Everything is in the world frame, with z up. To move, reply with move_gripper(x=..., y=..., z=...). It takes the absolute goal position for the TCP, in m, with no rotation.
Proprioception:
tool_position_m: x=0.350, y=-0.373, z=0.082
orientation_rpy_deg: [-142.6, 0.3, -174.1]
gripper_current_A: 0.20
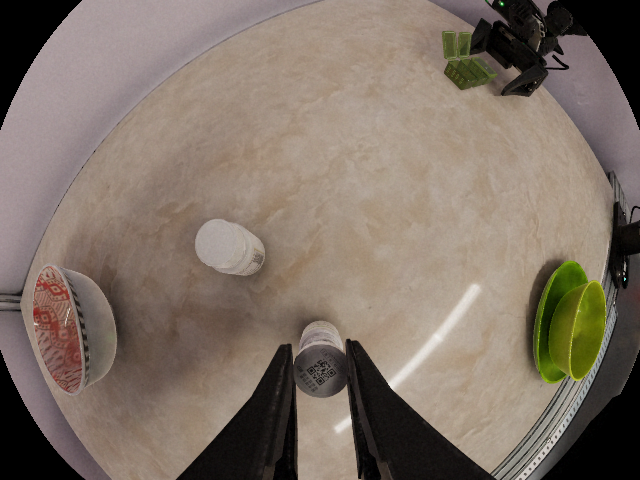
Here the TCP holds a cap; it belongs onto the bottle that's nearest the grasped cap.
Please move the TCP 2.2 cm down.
move_gripper(x=0.350, y=-0.373, z=0.060)
